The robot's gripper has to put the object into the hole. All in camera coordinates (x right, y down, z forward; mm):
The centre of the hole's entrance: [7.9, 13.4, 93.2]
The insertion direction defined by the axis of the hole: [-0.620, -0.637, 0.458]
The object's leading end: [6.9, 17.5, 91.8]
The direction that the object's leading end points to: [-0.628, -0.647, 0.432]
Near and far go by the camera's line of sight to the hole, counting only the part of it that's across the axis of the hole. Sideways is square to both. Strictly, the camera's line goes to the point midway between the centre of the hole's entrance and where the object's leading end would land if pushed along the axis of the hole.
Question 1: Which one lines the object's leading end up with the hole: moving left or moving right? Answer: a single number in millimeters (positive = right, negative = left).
3.6

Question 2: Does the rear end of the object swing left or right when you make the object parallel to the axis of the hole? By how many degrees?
0 deg

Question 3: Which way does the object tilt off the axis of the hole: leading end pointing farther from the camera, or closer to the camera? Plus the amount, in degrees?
2 deg closer
